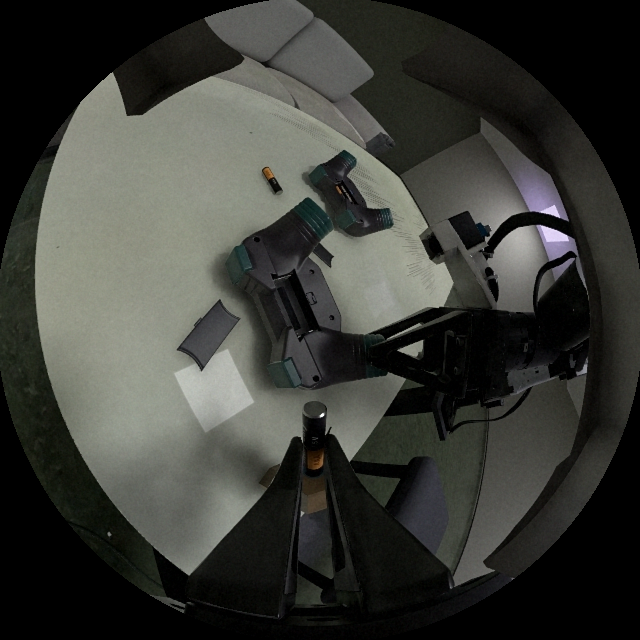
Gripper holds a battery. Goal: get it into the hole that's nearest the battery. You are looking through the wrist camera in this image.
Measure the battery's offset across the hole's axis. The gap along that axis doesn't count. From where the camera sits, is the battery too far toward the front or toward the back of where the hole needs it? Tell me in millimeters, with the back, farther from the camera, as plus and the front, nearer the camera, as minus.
+1.6 mm
